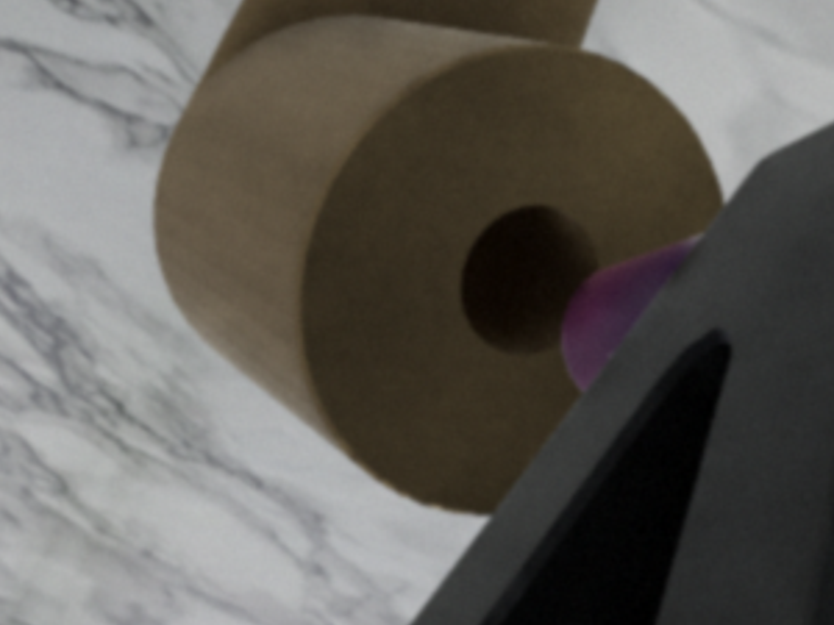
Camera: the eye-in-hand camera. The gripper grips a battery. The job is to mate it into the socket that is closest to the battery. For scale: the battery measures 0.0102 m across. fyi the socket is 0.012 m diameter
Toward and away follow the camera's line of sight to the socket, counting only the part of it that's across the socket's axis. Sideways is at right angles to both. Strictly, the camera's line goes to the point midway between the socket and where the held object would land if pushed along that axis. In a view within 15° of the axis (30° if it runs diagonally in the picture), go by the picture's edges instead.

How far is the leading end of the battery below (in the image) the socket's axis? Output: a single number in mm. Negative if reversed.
1.4
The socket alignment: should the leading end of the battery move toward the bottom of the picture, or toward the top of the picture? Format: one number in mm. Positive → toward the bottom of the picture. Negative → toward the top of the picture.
-1.4
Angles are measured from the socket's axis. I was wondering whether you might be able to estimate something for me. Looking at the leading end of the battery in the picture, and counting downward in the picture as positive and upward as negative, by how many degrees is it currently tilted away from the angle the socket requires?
+19°
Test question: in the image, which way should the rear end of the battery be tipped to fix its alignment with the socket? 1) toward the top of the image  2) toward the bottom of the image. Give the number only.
2
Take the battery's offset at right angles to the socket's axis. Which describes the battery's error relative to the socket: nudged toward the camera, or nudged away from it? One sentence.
It's nudged toward the camera.
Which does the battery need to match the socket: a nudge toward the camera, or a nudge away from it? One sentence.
It needs a nudge away from the camera.
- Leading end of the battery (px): (621, 340)
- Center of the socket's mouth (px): (531, 280)
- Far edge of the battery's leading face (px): (682, 364)
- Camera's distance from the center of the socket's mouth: 14.0 cm
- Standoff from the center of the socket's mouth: 19.2 mm
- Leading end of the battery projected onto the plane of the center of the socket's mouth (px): (508, 289)
